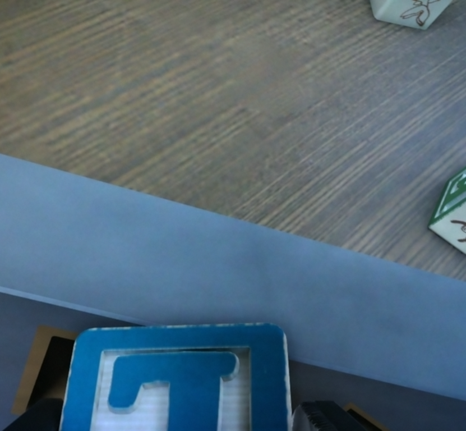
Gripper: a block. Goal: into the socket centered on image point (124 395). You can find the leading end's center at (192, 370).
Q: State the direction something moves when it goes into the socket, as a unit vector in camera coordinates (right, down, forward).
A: [0.07, -0.75, 0.66]

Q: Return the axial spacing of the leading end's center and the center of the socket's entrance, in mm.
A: 2

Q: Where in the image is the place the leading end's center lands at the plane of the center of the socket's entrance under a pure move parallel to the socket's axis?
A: (193, 358)

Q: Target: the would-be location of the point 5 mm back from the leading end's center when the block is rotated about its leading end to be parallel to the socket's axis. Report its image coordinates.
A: (191, 400)

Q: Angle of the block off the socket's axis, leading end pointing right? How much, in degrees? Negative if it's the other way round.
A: -1

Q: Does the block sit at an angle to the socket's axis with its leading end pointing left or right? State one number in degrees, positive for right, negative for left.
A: -1

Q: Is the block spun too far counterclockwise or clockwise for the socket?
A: Counterclockwise

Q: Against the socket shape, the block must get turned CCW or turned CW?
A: CW

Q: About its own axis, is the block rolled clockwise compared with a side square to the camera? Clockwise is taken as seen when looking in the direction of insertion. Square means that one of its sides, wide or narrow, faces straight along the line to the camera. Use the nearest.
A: No

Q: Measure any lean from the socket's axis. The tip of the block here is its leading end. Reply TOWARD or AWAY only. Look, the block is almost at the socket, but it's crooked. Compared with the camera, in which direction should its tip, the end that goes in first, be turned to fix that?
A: AWAY

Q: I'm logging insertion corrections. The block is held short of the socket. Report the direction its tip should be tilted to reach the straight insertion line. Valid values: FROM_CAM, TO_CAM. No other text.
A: FROM_CAM

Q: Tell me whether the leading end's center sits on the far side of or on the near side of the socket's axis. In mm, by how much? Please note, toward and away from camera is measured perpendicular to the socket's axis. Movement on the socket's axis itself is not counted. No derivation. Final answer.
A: 16 mm to the near side

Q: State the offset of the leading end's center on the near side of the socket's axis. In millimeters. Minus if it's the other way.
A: 16
